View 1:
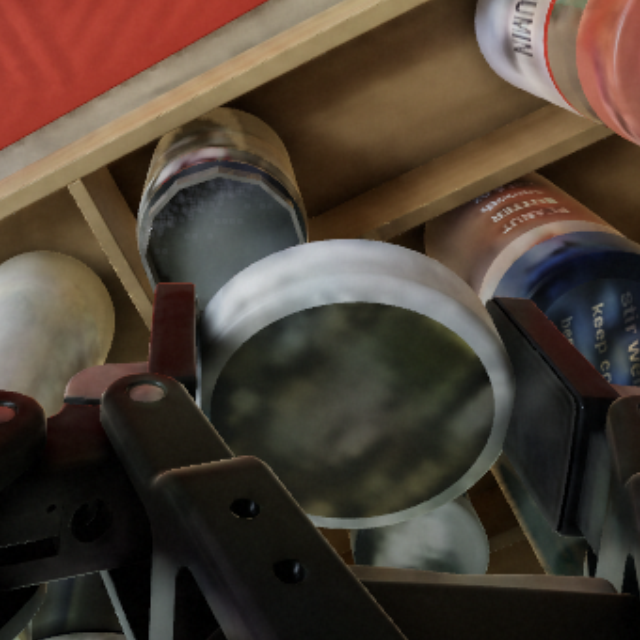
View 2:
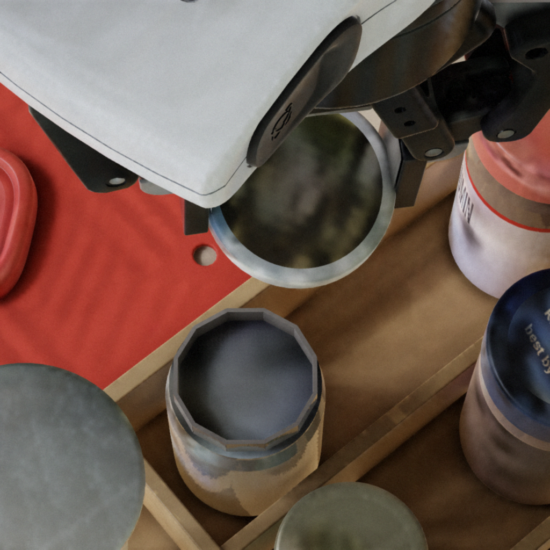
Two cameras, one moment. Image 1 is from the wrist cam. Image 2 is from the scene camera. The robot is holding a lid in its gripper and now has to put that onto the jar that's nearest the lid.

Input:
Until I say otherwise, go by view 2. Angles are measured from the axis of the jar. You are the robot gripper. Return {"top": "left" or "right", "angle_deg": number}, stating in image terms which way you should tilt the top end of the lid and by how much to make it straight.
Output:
{"top": "left", "angle_deg": 2.6}
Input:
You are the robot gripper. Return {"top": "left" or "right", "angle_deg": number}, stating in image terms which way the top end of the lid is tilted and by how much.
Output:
{"top": "right", "angle_deg": 2.6}
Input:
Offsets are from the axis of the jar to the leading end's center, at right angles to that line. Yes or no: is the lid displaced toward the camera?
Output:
No
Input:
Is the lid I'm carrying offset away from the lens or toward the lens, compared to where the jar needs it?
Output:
It's offset away from the lens.
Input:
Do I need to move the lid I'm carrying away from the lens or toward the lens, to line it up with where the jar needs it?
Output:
I need to move it toward the lens.
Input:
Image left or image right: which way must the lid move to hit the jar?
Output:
Image left
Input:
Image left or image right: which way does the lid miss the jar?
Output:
Image right
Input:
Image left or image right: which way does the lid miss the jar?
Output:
Image right
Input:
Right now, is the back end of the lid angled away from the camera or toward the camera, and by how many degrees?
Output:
Toward the camera, 13.9 degrees
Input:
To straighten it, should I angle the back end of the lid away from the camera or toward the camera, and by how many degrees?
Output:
Away from the camera, 13.9 degrees
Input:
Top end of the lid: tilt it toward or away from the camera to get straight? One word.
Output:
away
